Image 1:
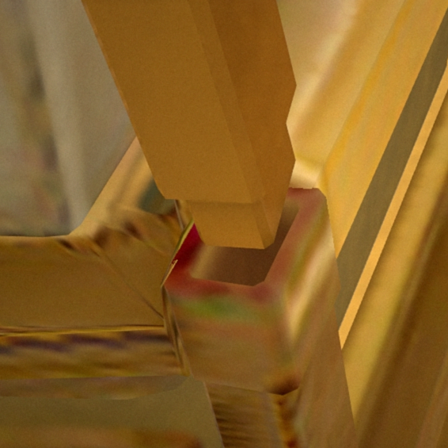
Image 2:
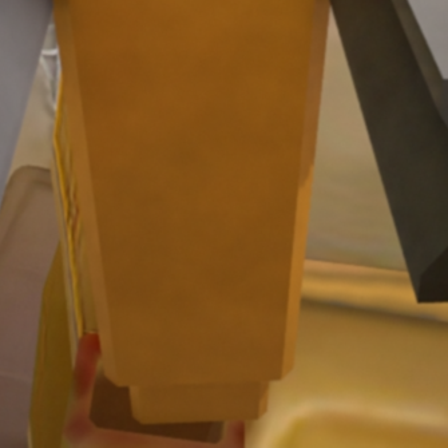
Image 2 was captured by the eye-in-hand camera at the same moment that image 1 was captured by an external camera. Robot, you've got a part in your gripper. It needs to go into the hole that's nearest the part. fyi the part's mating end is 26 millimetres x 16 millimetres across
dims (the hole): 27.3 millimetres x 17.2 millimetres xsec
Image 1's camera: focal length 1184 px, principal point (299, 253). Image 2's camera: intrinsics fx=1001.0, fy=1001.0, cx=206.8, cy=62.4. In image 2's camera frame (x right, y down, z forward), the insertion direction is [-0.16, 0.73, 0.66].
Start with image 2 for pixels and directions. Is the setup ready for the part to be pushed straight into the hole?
Not yet. Swing the part's top 9 degrees right and 3 degrees away from the camera, pivoting on its leading end. Roll it 6 degrees clockwise, as seen from its top. Move the part 6.6 mm left and 2.1 mm toward the camera. Then push it straight in.
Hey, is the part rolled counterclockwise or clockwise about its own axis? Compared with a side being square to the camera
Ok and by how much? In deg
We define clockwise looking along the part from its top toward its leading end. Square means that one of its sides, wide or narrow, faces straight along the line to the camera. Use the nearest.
counterclockwise, 1 degree
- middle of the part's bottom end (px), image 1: (248, 198)
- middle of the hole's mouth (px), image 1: (245, 238)
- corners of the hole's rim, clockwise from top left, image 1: (231, 192), (304, 200), (261, 288), (183, 277)
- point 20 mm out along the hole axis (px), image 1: (228, 164)
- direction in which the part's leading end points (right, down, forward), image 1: [0.17, 0.60, 0.78]
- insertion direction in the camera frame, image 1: [0.14, 0.73, 0.67]
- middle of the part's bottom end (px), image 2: (198, 383)
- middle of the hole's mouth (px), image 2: (160, 396)
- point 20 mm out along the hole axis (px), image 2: (174, 341)
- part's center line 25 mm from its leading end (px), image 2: (197, 312)
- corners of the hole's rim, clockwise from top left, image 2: (99, 348), (229, 367), (225, 446), (86, 427)
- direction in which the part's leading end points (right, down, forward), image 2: [0.00, 0.73, 0.68]
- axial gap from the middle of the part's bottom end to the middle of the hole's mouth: 5.0 mm
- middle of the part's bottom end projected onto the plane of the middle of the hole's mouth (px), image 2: (194, 396)
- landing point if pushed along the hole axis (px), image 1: (252, 216)
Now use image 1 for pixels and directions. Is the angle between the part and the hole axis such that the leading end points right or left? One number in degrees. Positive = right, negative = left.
4
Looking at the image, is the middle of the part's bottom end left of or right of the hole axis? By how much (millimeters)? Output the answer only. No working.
right, 2.5 mm
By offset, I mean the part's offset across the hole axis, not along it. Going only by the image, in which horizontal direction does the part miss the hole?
Rightward
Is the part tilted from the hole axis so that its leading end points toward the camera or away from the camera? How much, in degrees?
away, 9 degrees
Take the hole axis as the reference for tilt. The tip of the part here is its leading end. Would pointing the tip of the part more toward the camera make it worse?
No
